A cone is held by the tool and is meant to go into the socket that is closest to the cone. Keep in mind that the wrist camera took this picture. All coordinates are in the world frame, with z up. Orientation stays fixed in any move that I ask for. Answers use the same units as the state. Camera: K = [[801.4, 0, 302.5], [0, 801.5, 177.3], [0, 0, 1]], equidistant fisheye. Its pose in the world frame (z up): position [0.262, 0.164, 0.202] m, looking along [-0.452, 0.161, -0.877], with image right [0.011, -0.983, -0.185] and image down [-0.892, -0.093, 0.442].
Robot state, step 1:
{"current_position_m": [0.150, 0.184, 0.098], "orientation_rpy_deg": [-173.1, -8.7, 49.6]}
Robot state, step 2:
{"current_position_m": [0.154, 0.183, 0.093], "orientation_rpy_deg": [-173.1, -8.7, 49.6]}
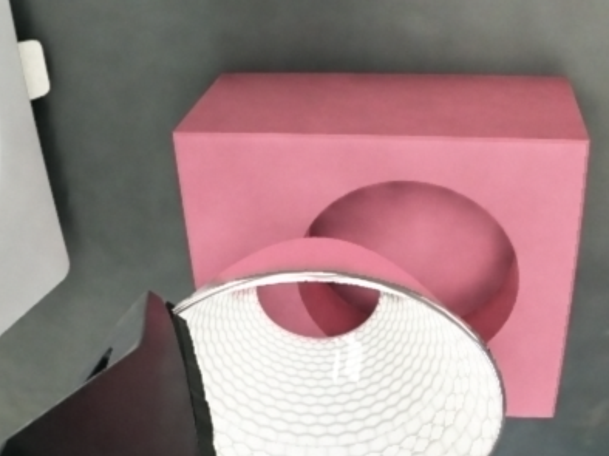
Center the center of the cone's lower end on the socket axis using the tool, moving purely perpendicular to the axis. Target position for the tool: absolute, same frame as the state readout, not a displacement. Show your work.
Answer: Now at [0.154, 0.183, 0.093]
Move by [-0.003, -0.019, 0.000]
x: 0.154 - 0.003 = 0.151
y: 0.183 - 0.019 = 0.164
z: 0.093 + 0.000 = 0.093
Final answer: [0.151, 0.164, 0.093]

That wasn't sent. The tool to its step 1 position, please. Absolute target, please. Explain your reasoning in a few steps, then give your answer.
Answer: Now at [0.154, 0.183, 0.093]
Move by [-0.004, 0.001, 0.005]
x: 0.154 - 0.004 = 0.150
y: 0.183 + 0.001 = 0.184
z: 0.093 + 0.005 = 0.098
Final answer: [0.150, 0.184, 0.098]
